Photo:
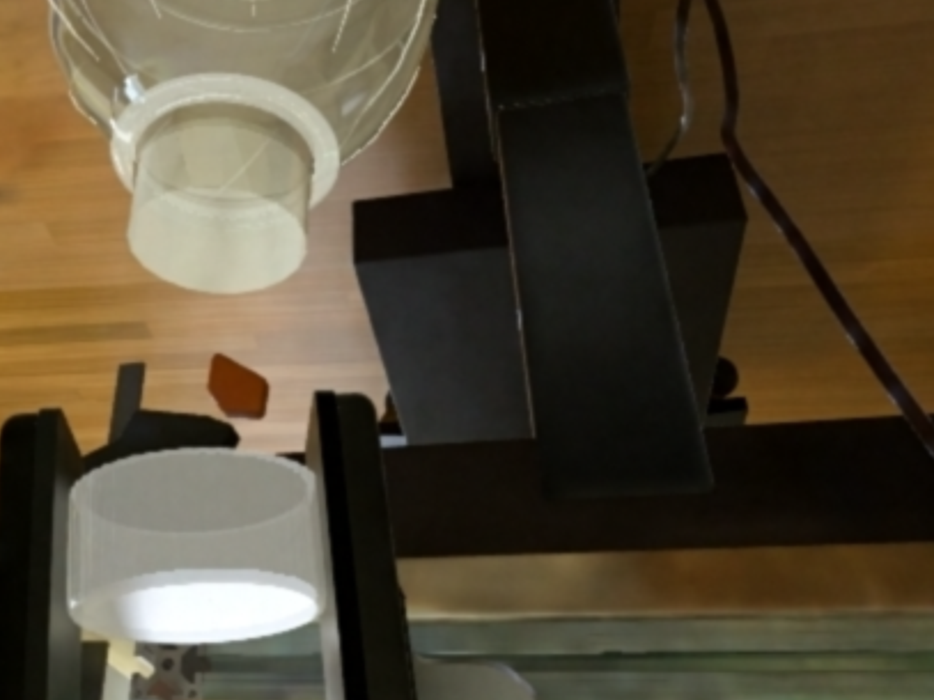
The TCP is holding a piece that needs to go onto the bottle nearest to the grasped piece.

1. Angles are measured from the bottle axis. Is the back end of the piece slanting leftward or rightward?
It slants rightward.
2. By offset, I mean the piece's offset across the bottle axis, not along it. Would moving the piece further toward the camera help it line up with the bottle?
Yes
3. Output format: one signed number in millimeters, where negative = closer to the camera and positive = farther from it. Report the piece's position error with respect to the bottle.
1.8
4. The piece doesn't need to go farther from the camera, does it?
No, it doesn't.
